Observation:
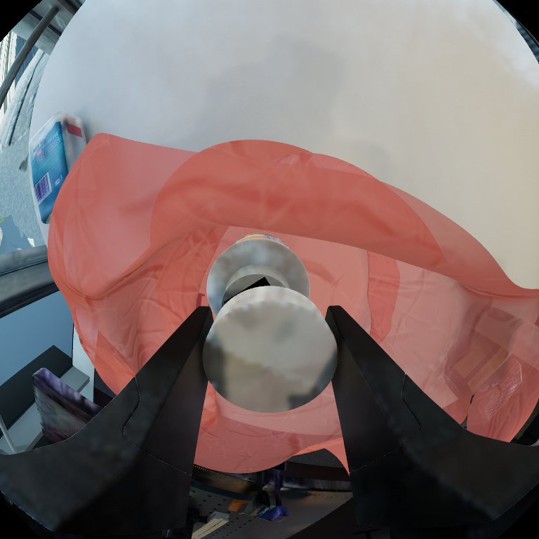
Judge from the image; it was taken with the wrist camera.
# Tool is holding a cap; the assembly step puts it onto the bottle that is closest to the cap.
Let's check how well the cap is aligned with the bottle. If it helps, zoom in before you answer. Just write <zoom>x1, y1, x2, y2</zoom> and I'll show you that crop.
<zoom>180, 230, 370, 420</zoom>
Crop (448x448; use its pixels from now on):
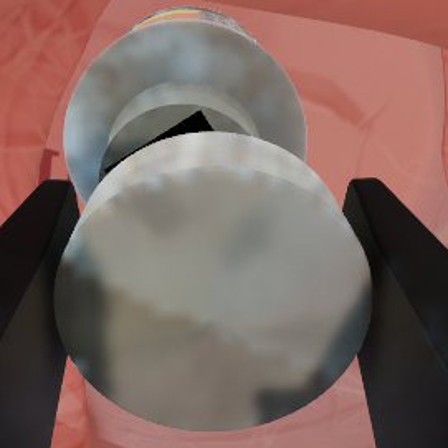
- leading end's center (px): (212, 264)
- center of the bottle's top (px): (182, 187)
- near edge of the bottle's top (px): (182, 103)
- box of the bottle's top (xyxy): [98, 104, 266, 261]
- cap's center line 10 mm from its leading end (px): (213, 301)
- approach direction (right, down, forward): [-0.03, -0.20, 0.98]
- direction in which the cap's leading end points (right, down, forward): [-0.02, -0.20, 0.98]
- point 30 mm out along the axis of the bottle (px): (177, 266)
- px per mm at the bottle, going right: 5.5
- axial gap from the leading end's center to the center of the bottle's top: 26 mm
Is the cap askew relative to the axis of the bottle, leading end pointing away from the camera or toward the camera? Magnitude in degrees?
0°
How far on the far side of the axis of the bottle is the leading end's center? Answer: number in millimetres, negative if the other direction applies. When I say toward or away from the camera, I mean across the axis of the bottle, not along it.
2
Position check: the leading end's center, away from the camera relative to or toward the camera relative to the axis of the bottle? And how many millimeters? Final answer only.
away, 2 mm
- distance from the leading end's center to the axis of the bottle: 5 mm
